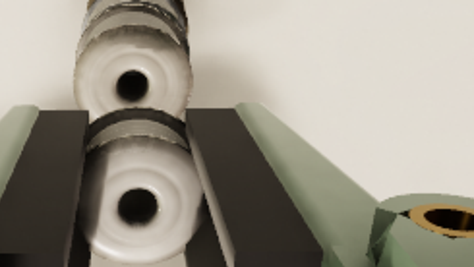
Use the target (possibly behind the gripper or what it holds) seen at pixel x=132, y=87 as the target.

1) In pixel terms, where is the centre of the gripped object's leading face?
(136, 169)

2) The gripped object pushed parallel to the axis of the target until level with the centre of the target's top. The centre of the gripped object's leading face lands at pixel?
(133, 108)

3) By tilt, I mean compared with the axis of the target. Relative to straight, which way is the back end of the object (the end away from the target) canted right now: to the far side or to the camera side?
Camera side

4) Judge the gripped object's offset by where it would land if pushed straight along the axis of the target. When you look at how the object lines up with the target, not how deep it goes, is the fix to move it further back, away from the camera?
No

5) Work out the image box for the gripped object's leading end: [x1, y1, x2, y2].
[68, 104, 205, 227]

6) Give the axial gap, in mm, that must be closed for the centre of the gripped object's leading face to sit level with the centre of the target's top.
21.5 mm
